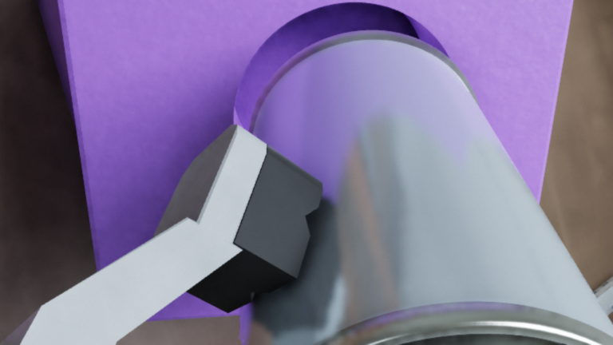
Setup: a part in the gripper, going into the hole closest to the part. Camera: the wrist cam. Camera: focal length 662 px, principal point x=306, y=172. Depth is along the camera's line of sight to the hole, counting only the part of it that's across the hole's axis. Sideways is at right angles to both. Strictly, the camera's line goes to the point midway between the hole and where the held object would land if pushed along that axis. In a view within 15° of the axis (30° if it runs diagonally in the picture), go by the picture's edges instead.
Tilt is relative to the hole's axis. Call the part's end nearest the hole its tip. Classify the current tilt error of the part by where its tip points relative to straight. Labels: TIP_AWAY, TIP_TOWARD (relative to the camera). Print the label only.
TIP_TOWARD

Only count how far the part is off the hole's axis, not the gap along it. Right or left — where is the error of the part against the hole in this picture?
Right

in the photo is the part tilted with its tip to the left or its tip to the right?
right

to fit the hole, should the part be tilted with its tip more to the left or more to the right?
left
